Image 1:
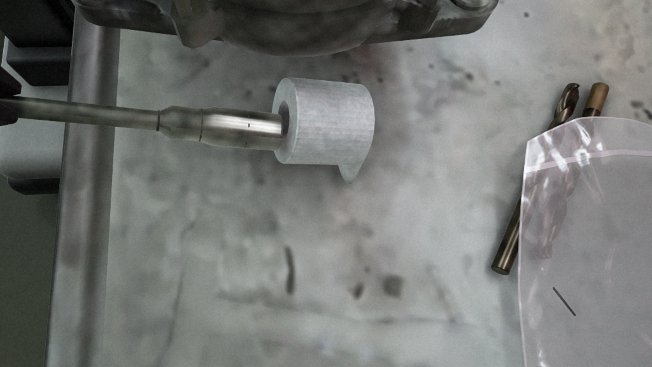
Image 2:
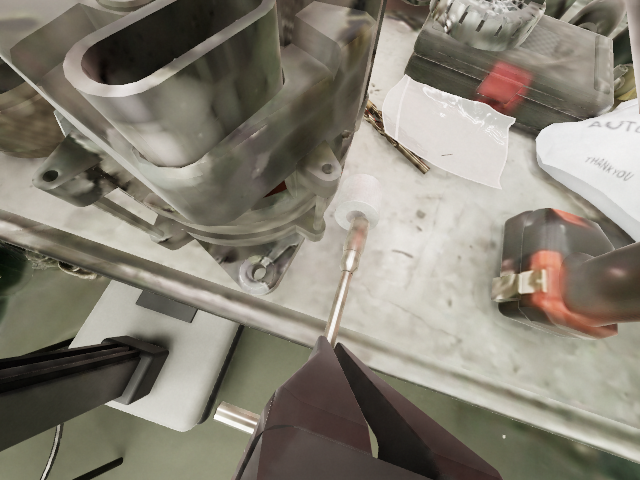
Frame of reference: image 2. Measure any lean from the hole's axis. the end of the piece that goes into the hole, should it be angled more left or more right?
left

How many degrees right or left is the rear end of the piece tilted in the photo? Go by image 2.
3.7° left.

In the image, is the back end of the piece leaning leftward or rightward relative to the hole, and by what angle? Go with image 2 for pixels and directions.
Leftward, 3.7°

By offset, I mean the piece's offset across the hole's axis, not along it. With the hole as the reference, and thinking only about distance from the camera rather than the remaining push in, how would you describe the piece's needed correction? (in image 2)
Closer to the camera

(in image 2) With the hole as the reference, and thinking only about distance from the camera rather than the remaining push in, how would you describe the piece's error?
Further from the camera than the target

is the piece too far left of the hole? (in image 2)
no

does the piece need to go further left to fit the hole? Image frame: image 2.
yes

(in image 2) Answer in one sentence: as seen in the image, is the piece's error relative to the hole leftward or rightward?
Its error is rightward.
